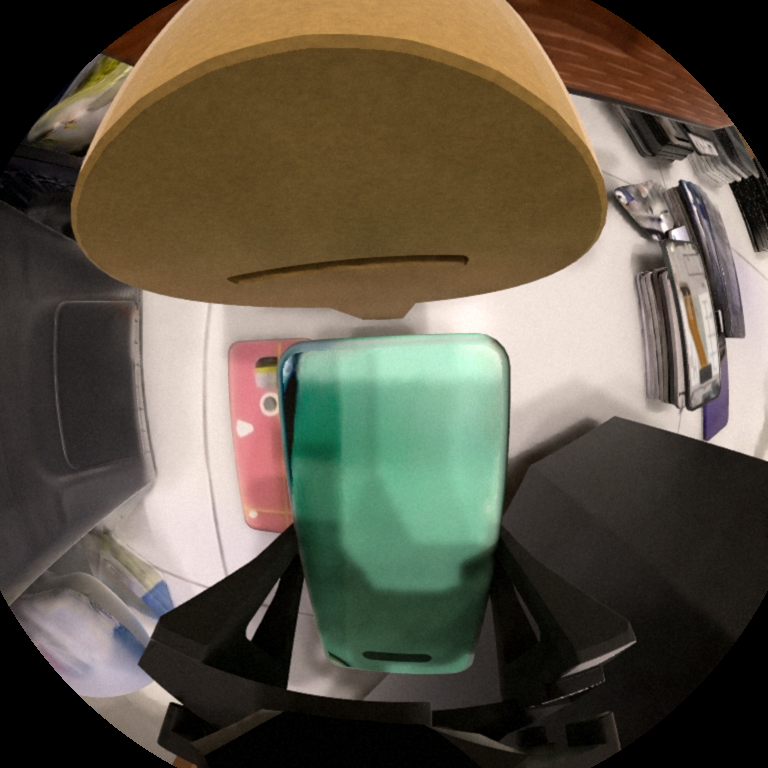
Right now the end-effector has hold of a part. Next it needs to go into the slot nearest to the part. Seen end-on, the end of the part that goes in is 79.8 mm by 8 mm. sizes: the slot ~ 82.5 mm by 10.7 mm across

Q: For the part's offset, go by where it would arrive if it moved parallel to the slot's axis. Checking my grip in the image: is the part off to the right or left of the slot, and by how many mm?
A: Right, 15.6 mm

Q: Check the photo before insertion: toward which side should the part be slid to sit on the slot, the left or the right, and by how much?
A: The left, 15.6 mm

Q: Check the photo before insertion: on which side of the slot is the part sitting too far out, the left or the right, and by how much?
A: The right, 15.6 mm

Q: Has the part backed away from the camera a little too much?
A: Yes
